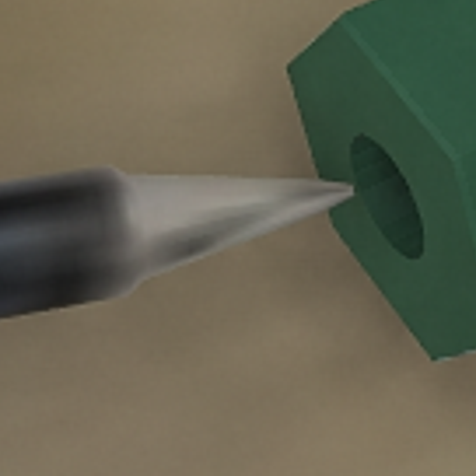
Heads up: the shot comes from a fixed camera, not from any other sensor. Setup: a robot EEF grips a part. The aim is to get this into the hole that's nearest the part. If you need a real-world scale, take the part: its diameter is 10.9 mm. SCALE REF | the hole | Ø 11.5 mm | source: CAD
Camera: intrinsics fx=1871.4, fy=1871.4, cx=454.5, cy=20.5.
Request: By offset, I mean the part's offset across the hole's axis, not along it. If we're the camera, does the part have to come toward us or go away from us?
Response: toward us
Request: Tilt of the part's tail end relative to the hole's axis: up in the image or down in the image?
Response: Up
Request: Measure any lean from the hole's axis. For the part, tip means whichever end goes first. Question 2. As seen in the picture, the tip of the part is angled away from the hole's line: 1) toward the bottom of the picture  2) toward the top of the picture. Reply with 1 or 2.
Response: 1
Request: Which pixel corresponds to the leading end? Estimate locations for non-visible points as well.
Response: (351, 190)
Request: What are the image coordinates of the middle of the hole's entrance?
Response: (386, 197)
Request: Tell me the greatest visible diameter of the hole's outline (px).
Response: 137 px
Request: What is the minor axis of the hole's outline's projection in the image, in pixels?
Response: 47 px
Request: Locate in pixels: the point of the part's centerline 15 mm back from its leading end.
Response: (182, 219)
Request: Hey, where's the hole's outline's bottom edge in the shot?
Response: (417, 259)
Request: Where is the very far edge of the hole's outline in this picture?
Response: (366, 207)
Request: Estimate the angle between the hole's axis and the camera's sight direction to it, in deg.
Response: 70°
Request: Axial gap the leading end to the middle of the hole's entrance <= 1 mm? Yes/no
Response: Yes
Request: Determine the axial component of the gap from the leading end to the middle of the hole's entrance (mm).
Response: 0.9 mm
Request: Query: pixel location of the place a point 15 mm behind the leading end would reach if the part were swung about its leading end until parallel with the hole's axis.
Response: (197, 266)
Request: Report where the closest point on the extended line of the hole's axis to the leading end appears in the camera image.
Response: (377, 202)
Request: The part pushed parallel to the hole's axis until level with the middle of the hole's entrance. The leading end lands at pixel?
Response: (361, 185)
